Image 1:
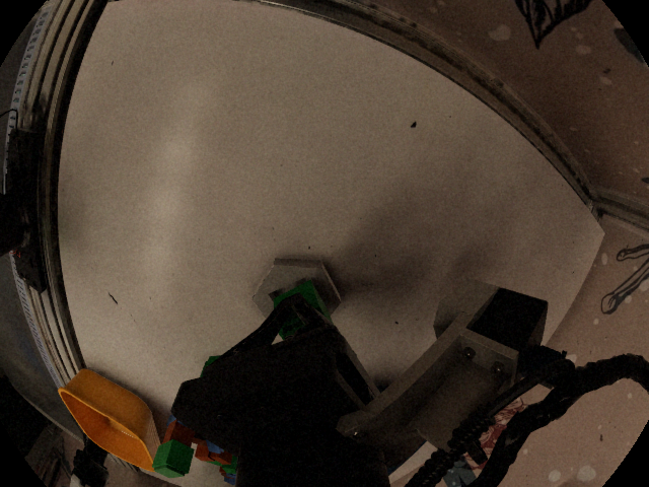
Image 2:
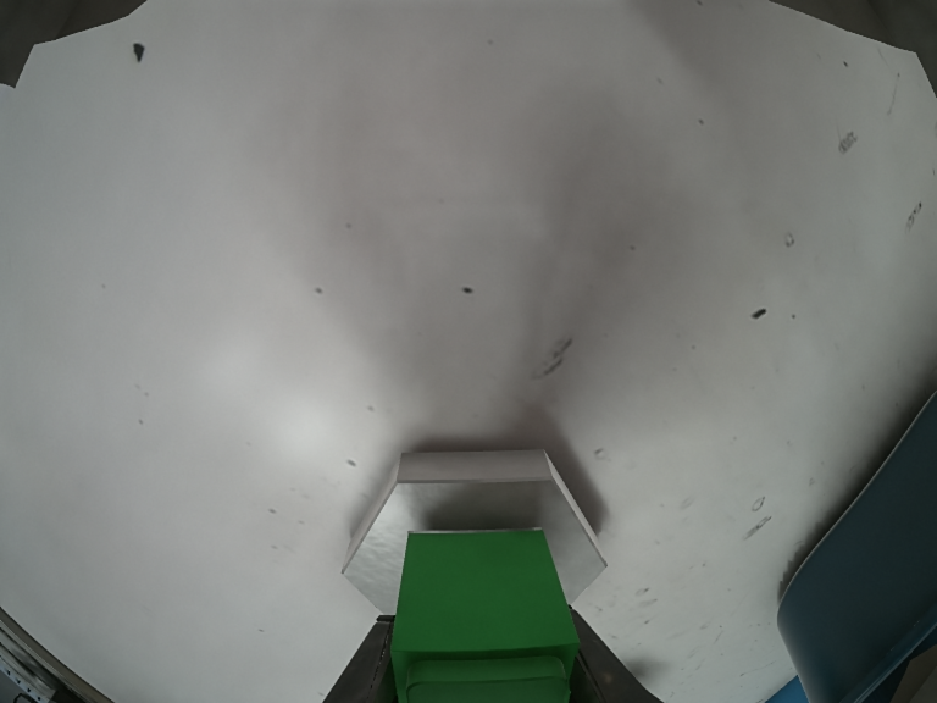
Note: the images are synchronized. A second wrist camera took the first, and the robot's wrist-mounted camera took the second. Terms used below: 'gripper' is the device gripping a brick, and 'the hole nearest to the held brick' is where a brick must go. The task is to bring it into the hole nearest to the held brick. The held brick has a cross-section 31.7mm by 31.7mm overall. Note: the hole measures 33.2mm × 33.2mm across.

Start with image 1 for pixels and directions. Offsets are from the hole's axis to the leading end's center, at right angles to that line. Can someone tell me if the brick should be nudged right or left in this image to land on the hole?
It should be nudged left.
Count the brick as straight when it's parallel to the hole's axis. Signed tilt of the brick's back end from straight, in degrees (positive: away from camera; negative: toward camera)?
-3°
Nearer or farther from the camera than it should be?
nearer
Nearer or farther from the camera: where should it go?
farther
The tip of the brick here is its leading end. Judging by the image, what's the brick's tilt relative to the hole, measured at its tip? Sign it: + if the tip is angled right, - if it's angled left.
-7°
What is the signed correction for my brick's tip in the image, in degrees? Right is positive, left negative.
7°
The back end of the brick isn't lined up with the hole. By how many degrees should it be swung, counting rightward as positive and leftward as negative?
-7°
